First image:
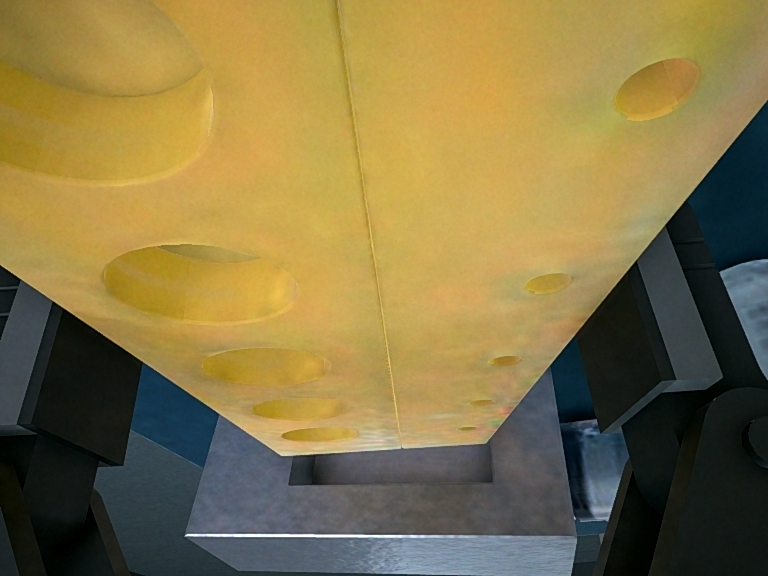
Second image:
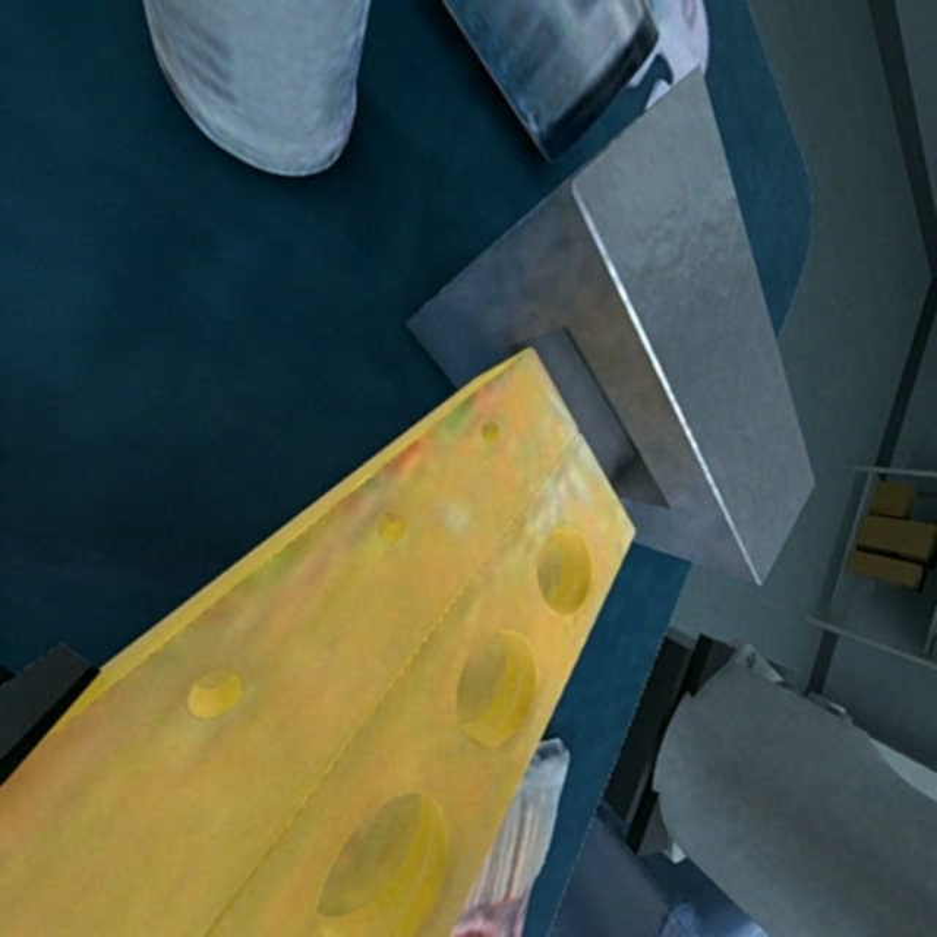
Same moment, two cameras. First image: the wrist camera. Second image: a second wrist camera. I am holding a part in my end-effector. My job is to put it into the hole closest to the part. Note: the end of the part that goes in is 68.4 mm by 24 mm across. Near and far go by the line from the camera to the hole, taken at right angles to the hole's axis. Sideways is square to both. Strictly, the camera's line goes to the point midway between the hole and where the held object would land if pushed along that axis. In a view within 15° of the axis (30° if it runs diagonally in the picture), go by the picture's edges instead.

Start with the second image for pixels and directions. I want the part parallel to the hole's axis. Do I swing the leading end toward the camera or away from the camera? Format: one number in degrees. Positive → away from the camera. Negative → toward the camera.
-19

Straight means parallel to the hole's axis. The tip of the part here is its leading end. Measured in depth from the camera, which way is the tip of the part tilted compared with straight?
Away from the camera

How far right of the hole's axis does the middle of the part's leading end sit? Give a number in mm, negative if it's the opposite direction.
-4.0

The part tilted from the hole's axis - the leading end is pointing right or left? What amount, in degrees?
Left, 1°

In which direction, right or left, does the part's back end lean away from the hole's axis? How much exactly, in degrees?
Right, 1°

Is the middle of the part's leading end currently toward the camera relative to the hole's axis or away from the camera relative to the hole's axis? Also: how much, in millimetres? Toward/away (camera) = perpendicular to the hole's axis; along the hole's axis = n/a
Away, 7.0 mm

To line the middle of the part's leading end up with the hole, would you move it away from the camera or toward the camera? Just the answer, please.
Toward

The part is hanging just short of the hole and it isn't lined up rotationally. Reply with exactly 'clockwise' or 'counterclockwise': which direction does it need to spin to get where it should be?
clockwise

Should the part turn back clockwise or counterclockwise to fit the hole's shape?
clockwise
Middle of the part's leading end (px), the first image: (381, 414)
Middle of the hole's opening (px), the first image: (388, 448)
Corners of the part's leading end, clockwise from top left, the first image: (283, 386), (476, 373), (485, 444), (281, 456)
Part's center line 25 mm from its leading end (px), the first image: (377, 396)
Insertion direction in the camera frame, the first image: [0.21, 0.65, 0.73]
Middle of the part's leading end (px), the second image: (557, 453)
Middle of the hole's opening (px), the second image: (591, 430)
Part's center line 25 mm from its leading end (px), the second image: (518, 503)
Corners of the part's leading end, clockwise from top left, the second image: (478, 375), (533, 344), (636, 530), (574, 529)
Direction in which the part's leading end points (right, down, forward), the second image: [0.59, -0.60, 0.54]
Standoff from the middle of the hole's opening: 9.7 mm
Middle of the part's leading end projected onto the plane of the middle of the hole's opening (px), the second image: (574, 432)
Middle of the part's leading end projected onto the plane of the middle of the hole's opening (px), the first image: (387, 427)

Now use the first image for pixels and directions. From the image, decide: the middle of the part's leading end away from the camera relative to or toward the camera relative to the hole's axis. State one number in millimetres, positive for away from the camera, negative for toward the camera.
+7.6
